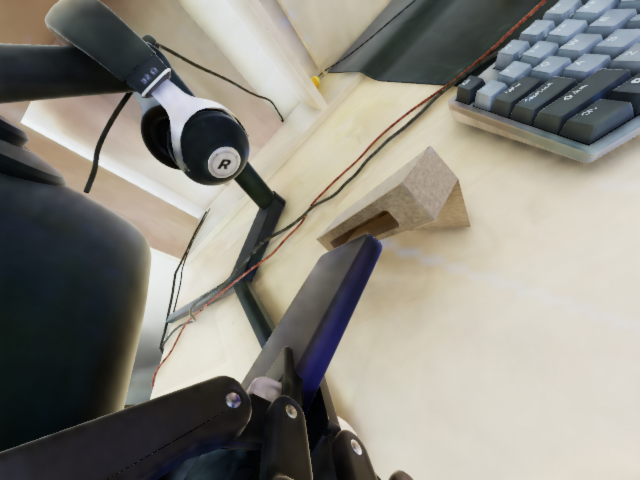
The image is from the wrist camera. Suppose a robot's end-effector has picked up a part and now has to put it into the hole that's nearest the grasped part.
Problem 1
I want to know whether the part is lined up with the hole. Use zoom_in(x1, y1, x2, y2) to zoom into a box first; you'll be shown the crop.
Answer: zoom_in(180, 180, 410, 410)
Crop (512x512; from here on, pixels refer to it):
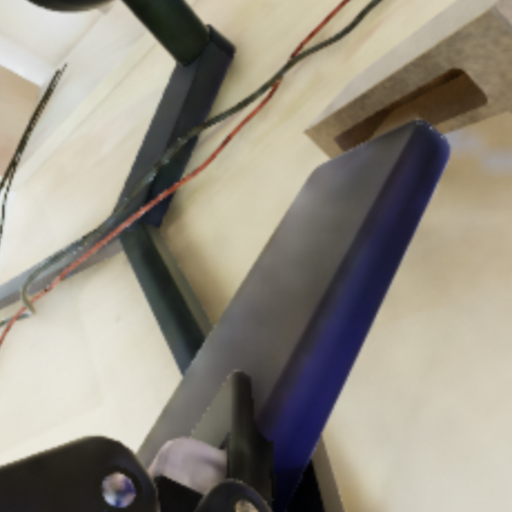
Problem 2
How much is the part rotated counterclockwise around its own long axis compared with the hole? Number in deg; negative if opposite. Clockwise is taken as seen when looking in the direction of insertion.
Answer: 1
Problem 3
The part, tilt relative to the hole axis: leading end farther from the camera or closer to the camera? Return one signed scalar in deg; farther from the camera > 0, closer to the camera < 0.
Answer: -3
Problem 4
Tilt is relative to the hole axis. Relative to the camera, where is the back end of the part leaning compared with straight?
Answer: Away from the camera
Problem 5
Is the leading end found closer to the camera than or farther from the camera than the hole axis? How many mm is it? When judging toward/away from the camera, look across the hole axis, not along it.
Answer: closer, 1.6 mm
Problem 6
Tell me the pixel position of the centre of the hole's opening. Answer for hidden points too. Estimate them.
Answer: (392, 123)
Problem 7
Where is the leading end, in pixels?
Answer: (370, 152)
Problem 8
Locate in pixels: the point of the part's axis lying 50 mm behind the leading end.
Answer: (297, 282)
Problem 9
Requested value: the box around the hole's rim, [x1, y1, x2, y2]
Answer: [335, 72, 485, 156]
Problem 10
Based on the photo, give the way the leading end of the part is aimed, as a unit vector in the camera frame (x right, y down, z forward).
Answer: [0.50, -0.77, 0.40]
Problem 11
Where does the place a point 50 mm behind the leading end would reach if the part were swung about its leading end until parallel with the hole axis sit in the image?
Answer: (280, 267)
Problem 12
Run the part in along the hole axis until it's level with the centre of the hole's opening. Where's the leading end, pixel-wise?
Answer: (394, 122)
